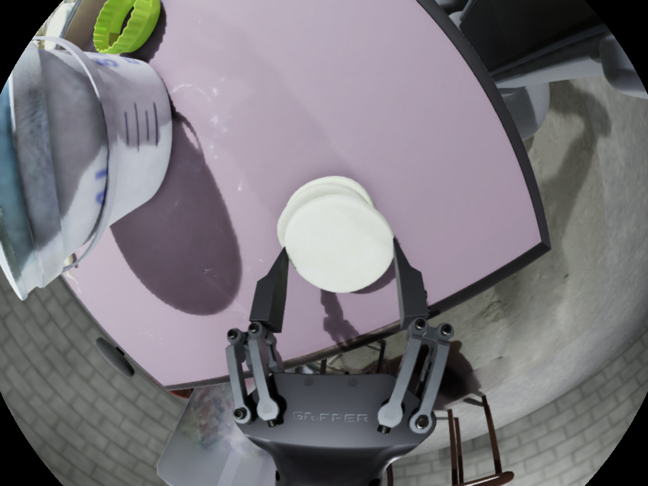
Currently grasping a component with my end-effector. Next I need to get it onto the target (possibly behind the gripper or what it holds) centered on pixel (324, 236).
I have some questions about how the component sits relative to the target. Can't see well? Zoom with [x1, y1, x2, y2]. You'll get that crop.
[240, 100, 500, 360]
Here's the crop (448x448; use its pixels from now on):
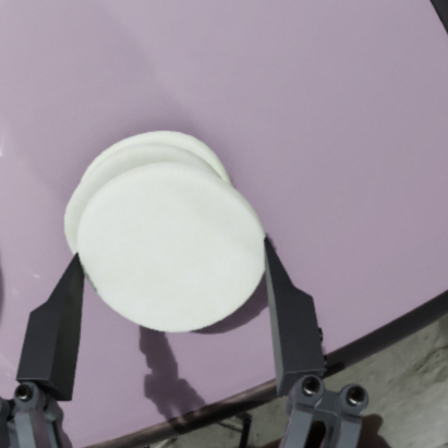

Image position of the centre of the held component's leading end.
(171, 248)

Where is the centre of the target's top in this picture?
(146, 235)

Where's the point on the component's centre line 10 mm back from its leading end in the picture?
(170, 261)

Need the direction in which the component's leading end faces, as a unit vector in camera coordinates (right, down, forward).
[0.11, -0.49, 0.86]

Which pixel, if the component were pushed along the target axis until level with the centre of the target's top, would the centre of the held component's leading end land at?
(173, 239)

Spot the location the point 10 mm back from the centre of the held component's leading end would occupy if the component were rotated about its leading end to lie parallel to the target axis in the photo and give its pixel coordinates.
(169, 260)
